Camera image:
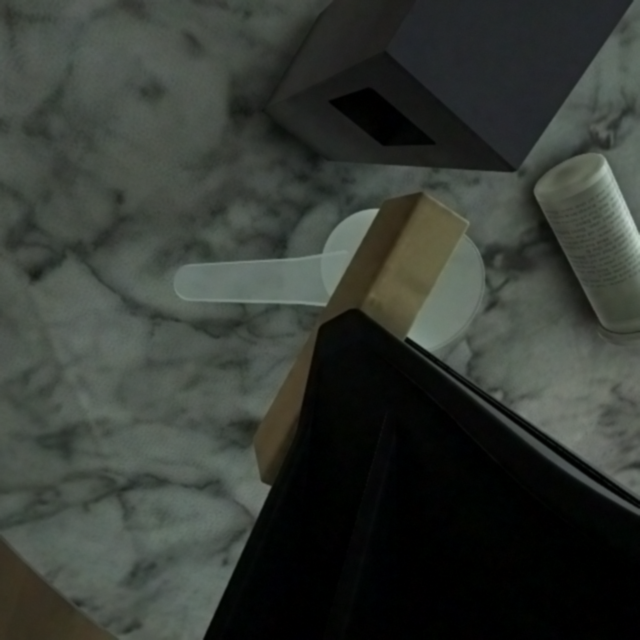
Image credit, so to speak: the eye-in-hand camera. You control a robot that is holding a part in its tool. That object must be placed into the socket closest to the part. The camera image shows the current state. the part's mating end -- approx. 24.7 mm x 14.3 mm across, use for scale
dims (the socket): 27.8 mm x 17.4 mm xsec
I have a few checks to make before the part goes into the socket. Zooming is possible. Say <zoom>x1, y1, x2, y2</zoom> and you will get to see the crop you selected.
<zoom>230, 30, 590, 390</zoom>
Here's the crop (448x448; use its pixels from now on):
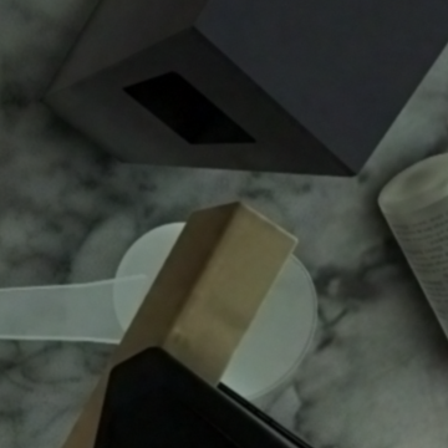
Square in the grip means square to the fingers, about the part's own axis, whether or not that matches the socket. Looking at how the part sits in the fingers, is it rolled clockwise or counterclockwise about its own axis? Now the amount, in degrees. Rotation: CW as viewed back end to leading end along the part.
18° counterclockwise
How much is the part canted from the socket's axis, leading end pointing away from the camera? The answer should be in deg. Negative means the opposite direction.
5
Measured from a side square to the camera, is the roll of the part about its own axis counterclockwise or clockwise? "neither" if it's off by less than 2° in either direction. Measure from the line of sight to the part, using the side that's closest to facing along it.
clockwise
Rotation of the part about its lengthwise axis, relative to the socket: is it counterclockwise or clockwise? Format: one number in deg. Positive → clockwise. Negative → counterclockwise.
-8
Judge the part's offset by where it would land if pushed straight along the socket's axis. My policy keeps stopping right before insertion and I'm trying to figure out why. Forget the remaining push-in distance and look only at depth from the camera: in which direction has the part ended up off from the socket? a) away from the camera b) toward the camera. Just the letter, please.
a
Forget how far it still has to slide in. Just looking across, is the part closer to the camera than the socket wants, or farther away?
farther away
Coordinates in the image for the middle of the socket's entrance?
(183, 113)
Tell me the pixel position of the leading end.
(242, 223)
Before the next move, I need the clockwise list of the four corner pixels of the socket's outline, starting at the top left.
(121, 88), (174, 70), (258, 142), (190, 144)
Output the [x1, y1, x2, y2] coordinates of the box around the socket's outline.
[121, 70, 258, 144]
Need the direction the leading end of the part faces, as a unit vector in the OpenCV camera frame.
[0.48, -0.87, -0.04]
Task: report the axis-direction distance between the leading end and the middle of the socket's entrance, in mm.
7
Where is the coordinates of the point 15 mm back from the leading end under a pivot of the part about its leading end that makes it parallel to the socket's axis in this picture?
(200, 287)
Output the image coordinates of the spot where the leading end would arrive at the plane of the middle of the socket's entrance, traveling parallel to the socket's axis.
(263, 191)
